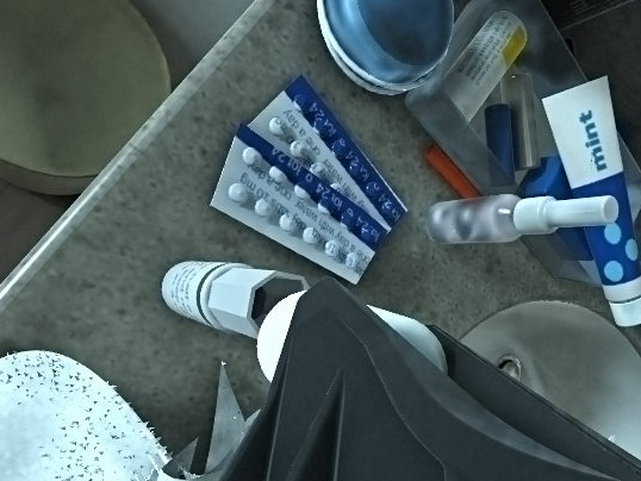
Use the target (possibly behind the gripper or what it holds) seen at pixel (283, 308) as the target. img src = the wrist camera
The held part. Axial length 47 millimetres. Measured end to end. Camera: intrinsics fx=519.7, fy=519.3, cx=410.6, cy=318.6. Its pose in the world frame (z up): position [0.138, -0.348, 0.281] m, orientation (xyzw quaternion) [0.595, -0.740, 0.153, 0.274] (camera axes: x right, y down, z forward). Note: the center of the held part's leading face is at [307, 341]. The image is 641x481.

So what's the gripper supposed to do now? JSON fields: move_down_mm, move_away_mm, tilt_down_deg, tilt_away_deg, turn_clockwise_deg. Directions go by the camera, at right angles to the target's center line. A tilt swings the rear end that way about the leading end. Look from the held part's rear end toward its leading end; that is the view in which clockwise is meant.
{"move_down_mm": -7.9, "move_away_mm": 1.6, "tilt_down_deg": -5, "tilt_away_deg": 1, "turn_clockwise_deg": 0}
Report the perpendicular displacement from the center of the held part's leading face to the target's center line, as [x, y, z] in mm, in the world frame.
[6.2, -5.1, 0.0]
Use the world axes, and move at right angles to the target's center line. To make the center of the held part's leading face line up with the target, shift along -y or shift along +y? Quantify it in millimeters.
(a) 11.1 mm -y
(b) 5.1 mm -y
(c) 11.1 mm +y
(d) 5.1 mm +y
b
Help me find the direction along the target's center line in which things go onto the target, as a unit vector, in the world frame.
[0.00, 0.00, -1.00]
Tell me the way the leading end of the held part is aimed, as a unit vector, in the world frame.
[0.07, -0.05, -1.00]
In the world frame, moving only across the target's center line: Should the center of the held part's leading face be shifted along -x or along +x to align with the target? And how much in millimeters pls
6.2 mm +x
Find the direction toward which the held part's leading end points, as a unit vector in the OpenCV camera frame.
[-0.56, -0.18, 0.81]
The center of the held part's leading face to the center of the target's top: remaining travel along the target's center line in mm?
26.3 mm
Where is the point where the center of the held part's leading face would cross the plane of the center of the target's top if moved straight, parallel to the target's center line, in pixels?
[272, 330]
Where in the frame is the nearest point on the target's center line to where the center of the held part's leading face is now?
[319, 315]
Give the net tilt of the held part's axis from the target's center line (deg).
4.8
